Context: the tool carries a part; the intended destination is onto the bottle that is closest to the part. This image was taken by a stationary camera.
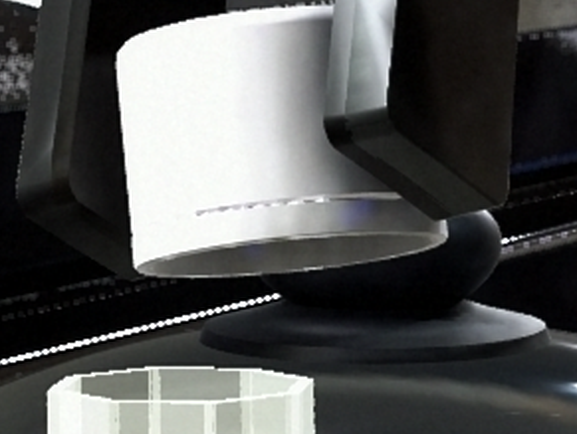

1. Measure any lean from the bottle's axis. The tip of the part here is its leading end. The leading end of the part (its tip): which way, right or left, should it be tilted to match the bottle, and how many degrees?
Left, 5°
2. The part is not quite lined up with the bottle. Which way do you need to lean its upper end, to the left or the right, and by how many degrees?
To the right, 5°
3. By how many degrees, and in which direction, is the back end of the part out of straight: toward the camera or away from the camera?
11°, away from the camera
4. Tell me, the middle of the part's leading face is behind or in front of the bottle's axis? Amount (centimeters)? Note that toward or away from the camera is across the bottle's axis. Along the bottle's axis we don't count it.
Behind, 0.70 cm
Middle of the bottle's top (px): (180, 383)
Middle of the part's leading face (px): (292, 258)
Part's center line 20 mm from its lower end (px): (269, 57)
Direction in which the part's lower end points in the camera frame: [0.11, 0.99, -0.03]
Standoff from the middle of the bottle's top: 1.12 cm
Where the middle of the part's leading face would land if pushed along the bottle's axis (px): (293, 371)
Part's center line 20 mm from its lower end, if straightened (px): (288, 54)
